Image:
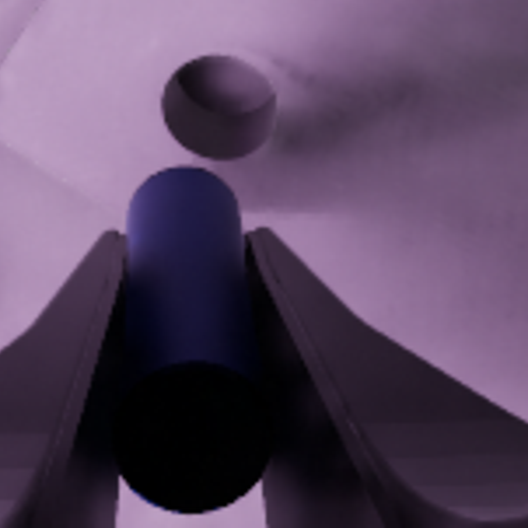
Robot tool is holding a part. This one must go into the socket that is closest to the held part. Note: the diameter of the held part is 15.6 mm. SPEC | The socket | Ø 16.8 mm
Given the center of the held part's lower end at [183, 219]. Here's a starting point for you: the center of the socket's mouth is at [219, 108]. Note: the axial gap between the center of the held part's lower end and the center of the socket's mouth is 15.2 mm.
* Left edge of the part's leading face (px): [126, 210]
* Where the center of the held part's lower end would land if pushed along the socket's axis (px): [195, 160]
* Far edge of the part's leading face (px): [173, 273]
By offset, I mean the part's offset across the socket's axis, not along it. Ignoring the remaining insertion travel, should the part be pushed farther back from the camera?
No.
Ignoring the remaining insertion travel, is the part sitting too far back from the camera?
Yes.
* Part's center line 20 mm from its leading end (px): [186, 291]
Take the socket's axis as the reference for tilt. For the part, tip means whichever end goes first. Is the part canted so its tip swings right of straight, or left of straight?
Left
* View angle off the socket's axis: 29 deg
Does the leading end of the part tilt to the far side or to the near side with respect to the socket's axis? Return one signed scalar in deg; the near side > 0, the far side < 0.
-11
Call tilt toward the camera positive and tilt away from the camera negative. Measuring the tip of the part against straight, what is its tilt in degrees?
-11°
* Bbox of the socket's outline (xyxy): [162, 55, 277, 159]
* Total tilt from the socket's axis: 12 deg
